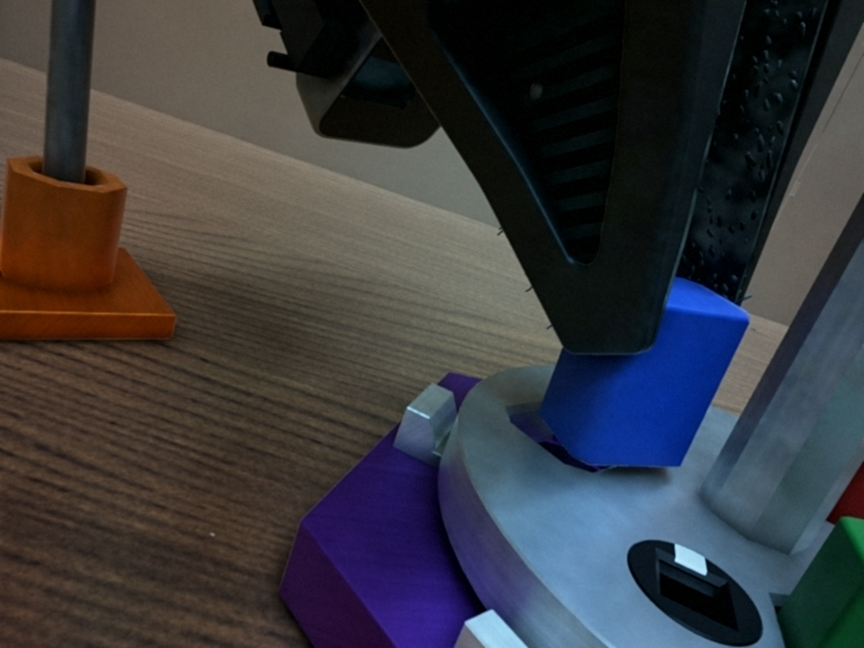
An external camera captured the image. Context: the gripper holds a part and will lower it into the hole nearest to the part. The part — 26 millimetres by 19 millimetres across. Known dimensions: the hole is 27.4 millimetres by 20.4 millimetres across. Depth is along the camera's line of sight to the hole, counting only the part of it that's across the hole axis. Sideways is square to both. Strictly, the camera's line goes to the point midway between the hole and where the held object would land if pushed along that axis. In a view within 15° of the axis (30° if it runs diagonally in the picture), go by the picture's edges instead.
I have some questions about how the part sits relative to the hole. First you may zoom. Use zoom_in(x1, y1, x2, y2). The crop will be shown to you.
zoom_in(400, 220, 810, 630)
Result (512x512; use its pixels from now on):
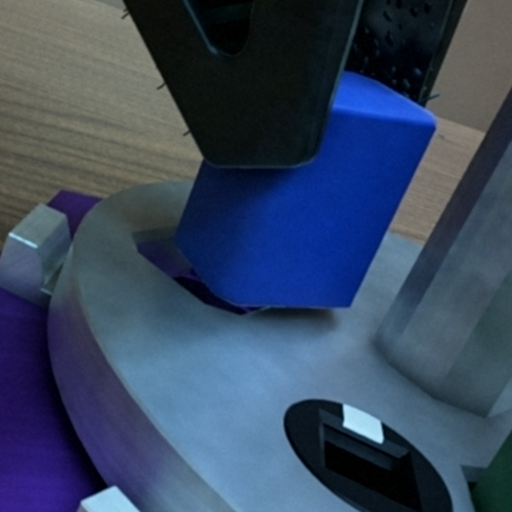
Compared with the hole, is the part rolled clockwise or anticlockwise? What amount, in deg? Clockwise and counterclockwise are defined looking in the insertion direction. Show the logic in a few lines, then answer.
Across its lower end, its midline runs from [189, 270] to [325, 276]
Matched to the hole, that would run from [211, 290] to [302, 258]
So it's rolled about 23° clockwise
=> 23° clockwise
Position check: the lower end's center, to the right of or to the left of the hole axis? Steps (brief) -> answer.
Lower end at [260, 273], hole at [222, 263]
Gap along the axis ≈ 2.5 mm
Pushed straight in, it lands at [253, 286]
Its miss has a component of 38.4 px to the right
Scale that way ≈ 6.52 px/mm
Offset = 38.4 / 6.52 = 5.9 mm
=> right
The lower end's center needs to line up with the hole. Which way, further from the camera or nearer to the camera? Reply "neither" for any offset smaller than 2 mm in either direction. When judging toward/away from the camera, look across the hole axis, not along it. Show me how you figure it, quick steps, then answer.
Lower end at [260, 273], hole at [222, 263]
Gap along the axis ≈ 2.5 mm
Pushed straight in, it lands at [253, 286]
Its miss has a component of 7.6 px nearer to the camera
Scale that way ≈ 2.45 px/mm
Offset = 7.6 / 2.45 = 3.1 mm
=> further
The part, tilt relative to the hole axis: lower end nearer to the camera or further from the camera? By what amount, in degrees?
3° further
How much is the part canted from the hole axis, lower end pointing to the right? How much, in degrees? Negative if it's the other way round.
2
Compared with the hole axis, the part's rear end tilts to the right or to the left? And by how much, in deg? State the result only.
2° left
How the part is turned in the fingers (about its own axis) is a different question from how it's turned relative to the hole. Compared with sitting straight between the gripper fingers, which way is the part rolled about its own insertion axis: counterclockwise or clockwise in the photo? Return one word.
clockwise
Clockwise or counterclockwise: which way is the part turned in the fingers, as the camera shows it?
clockwise
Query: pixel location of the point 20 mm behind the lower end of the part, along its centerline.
[307, 160]
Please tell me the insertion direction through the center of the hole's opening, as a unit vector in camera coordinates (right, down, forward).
[-0.31, 0.89, 0.33]
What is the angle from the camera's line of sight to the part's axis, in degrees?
64
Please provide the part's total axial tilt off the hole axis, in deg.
4
